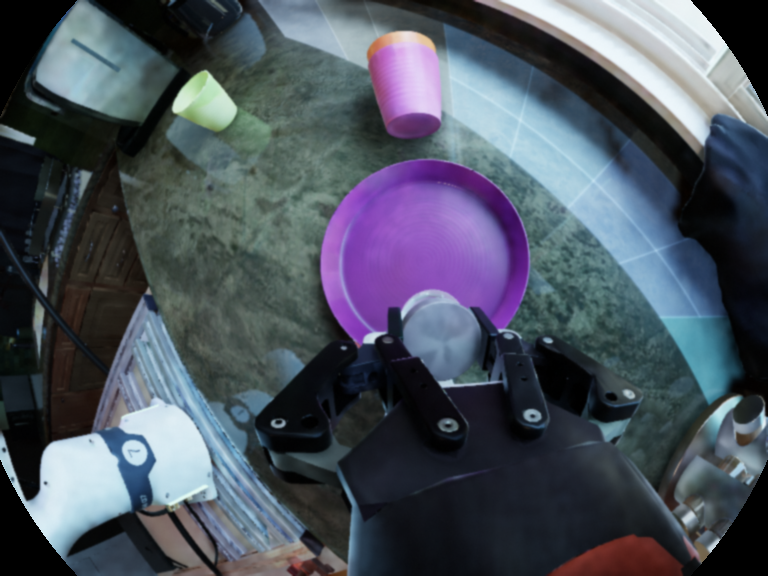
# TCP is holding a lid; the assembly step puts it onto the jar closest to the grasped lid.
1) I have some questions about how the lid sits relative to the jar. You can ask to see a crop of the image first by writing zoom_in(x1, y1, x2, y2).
zoom_in(350, 240, 500, 390)
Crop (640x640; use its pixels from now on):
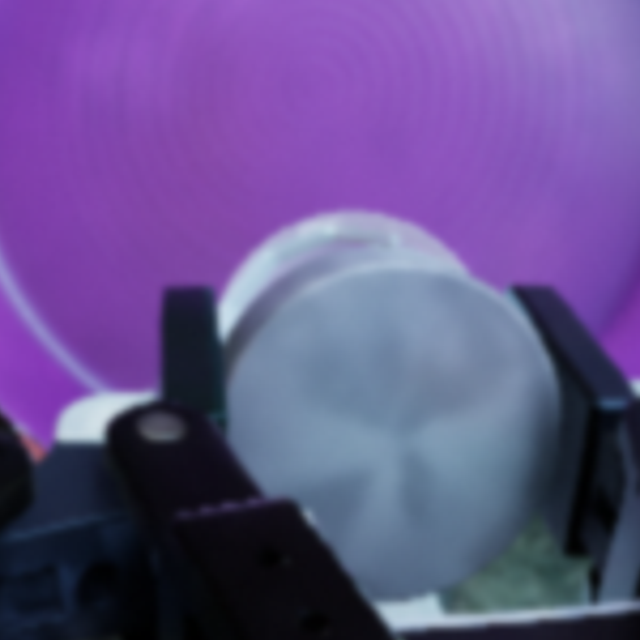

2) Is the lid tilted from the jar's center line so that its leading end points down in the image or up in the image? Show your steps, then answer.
Leading end at (371, 409)
10 mm back along its center line: (385, 429)
If it were straight, that would be at (365, 415)
The difference has a component of 14.3 px down in the image
At about 8.14 px/mm, that's 14.3 / 8.14 = 1.8 mm
Its tail end leans asin(1.8 / 10) = 10° that way, so its leading end points up in the image
Answer: up

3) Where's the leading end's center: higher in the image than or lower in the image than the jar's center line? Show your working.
Leading end at (371, 409), jar at (341, 359)
Gap along the axis ≈ 7.6 mm
Pushed straight on, it lands at (374, 404)
Its miss has a component of 45.2 px down in the image
Scale that way ≈ 7.32 px/mm
Offset = 45.2 / 7.32 = 6.2 mm
Answer: lower

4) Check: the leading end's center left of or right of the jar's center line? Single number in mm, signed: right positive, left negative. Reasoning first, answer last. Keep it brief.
Leading end at (371, 409), jar at (341, 359)
Gap along the axis ≈ 7.6 mm
Pushed straight on, it lands at (374, 404)
Its miss has a component of 33.2 px right
Scale that way ≈ 7.3 px/mm
Offset = 33.2 / 7.3 = 4.5 mm
Answer: 4.5

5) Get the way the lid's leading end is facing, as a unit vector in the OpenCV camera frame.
[0.00, -0.09, 1.00]

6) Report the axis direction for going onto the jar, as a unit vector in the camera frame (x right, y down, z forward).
[0.25, 0.09, 0.97]

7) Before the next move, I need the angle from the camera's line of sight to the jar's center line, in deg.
6°
